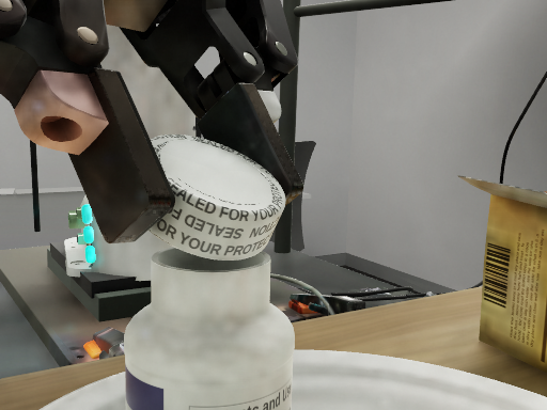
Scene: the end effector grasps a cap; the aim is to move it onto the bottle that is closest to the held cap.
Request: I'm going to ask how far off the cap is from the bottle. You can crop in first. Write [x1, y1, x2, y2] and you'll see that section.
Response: [60, 100, 330, 370]
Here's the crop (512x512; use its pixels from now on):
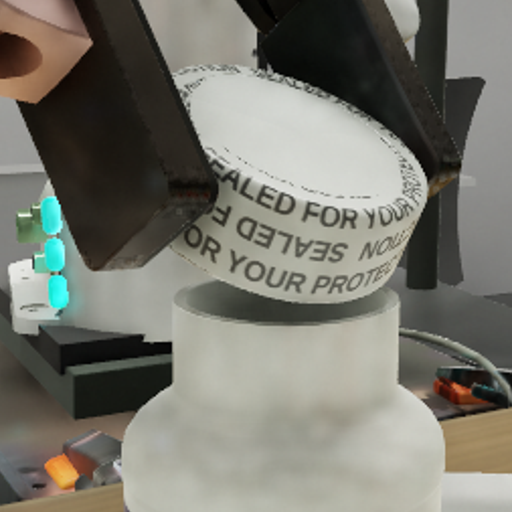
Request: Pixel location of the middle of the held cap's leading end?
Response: (260, 224)
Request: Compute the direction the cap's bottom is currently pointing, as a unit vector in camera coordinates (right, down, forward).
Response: [-0.39, 0.82, 0.41]
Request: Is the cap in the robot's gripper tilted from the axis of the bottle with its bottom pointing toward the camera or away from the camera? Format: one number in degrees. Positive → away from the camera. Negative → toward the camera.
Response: 20
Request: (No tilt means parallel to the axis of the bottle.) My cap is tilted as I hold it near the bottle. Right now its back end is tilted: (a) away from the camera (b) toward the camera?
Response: b
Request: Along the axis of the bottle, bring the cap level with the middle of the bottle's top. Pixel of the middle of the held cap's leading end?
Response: (259, 293)
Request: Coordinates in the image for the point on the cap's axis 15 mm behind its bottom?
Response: (297, 134)
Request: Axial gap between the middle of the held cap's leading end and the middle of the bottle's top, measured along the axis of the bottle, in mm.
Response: 10.1 mm
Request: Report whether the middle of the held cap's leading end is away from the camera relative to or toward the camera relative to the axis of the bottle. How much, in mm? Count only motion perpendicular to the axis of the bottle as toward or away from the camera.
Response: Away, 0.9 mm
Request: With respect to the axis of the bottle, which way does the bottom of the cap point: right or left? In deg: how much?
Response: Left, 20°
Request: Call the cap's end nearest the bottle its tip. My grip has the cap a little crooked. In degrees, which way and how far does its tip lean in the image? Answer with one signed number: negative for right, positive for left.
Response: 20°
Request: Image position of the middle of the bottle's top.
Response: (287, 295)
